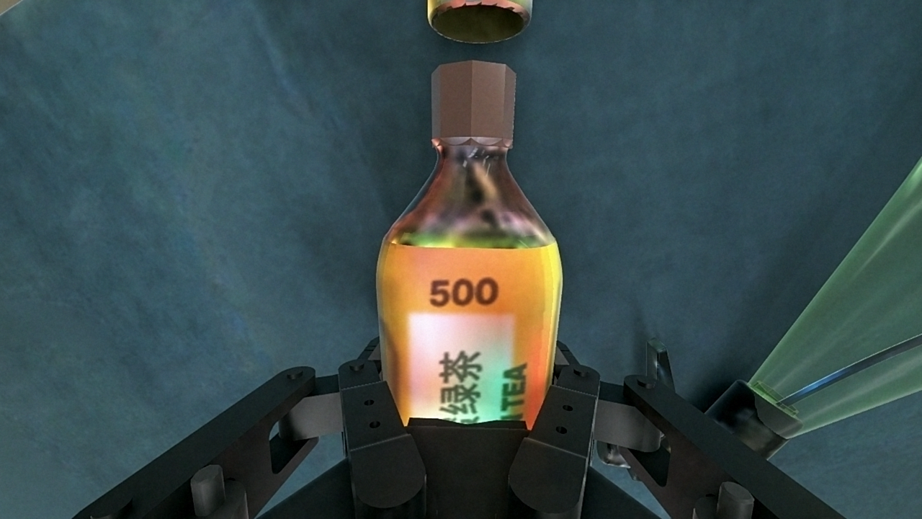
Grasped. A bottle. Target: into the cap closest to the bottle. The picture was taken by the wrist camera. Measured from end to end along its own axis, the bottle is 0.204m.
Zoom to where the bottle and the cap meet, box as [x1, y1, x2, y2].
[240, 0, 720, 480]
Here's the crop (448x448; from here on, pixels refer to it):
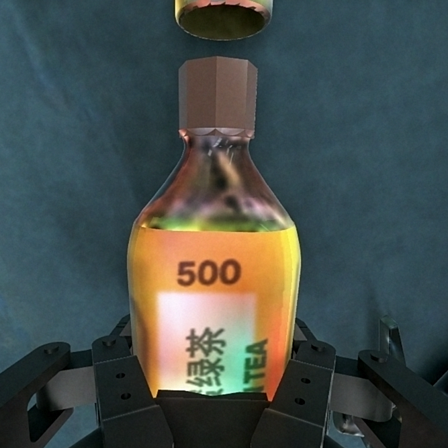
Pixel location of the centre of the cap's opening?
[223, 24]
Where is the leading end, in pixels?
[217, 68]
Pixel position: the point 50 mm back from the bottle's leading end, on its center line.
[214, 210]
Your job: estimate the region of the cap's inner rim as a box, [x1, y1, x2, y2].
[181, 4, 265, 39]
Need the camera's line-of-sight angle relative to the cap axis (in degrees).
70°
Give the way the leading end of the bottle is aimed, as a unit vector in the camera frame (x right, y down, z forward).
[0.01, -0.96, -0.27]
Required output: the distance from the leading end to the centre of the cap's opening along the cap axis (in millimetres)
14.7 mm
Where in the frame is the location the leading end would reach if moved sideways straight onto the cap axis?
[221, 71]
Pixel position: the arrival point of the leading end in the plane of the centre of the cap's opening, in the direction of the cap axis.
[218, 20]
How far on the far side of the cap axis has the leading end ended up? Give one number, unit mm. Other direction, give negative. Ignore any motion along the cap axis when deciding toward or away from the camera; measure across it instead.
-3.3
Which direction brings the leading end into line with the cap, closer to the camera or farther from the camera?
farther
